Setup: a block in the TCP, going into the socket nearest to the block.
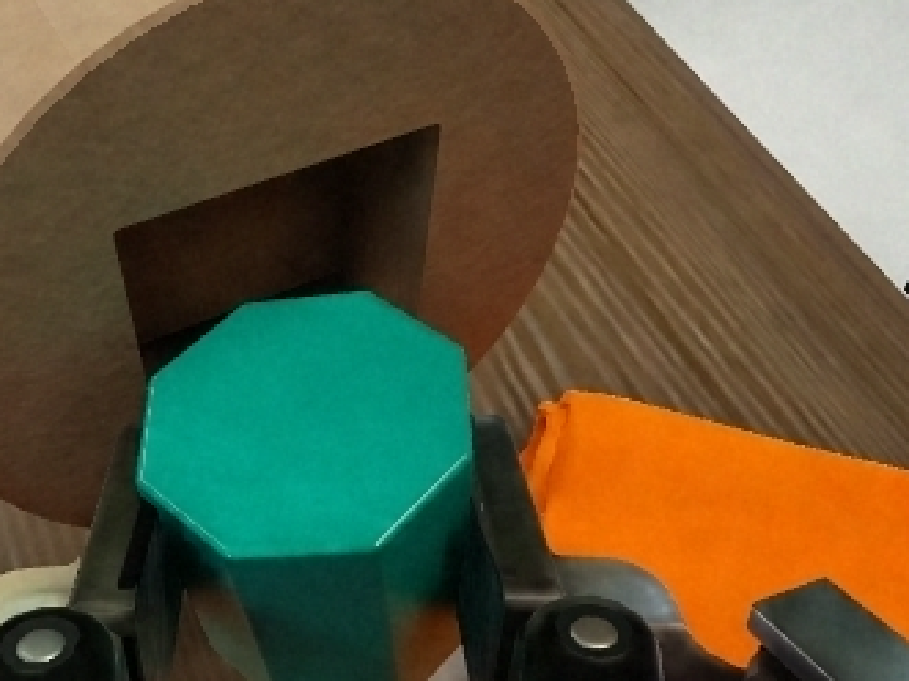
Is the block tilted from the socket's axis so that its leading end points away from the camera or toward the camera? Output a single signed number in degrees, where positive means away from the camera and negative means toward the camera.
13

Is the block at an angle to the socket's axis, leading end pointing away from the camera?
yes

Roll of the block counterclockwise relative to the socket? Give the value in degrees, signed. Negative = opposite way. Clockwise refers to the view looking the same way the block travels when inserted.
7

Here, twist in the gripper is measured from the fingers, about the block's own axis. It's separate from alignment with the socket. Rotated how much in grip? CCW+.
+7°

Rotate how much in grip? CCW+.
-7°

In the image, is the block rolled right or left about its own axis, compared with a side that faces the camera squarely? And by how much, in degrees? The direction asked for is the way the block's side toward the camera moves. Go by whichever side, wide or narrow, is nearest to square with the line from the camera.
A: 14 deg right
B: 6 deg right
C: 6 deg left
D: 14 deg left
C

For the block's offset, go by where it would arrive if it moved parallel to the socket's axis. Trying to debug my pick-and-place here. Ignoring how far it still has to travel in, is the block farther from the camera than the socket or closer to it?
Farther

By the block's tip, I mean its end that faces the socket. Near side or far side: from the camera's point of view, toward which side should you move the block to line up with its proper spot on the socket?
Near side
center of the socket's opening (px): (290, 309)
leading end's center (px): (324, 400)
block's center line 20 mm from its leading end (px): (328, 519)
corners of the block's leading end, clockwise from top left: (230, 302), (379, 286), (399, 479), (282, 490)
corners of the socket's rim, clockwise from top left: (112, 231), (441, 121), (412, 362), (164, 463)
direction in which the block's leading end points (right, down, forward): [-0.04, -0.81, 0.58]
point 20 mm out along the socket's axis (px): (363, 416)
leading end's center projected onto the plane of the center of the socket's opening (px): (298, 361)
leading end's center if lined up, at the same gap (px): (317, 349)
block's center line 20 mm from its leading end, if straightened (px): (396, 509)
